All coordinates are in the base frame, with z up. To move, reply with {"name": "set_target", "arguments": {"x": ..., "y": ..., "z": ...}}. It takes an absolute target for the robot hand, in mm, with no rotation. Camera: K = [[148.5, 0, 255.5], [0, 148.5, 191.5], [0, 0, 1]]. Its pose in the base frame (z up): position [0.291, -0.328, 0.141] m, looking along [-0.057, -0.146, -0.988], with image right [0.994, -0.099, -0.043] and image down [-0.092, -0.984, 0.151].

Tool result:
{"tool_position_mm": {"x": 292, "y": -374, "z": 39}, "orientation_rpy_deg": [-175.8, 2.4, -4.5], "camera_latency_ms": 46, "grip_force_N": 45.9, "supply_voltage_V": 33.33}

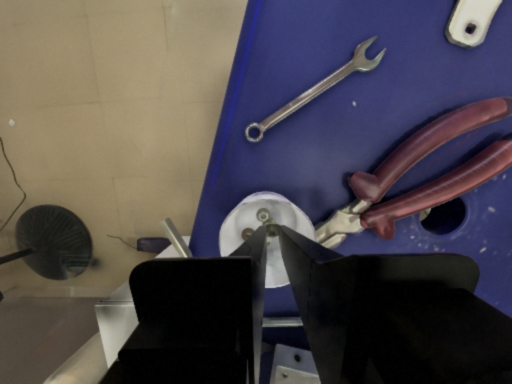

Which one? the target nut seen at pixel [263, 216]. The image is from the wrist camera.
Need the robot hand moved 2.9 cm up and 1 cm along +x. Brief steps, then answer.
Now at {"x": 292, "y": -374, "z": 39}
Move by {"x": 10, "y": 0, "z": 29}
x: 292 + 10 = 302
y: -374 + 0 = -374
z: 39 + 29 = 68
So: {"name": "set_target", "arguments": {"x": 302, "y": -374, "z": 68}}
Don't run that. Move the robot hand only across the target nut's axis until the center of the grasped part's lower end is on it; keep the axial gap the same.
{"name": "set_target", "arguments": {"x": 286, "y": -375, "z": 39}}
